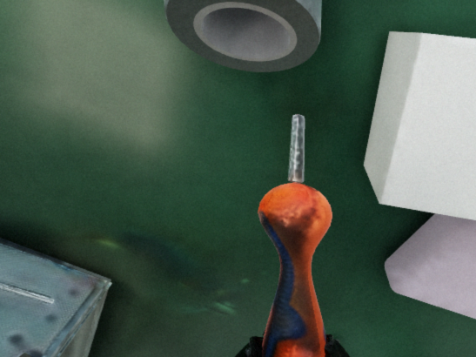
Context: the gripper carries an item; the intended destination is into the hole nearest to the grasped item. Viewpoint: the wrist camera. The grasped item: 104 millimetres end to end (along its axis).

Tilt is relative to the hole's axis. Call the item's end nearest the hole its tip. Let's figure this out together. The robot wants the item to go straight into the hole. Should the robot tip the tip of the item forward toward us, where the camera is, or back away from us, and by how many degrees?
Back away from us, 10 degrees.
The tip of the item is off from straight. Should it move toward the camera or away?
away
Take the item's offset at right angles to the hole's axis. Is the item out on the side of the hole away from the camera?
No
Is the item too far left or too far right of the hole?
right
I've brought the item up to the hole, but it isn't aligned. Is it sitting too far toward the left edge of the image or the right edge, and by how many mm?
The right edge, 12.9 mm
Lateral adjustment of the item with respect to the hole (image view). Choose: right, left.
Left
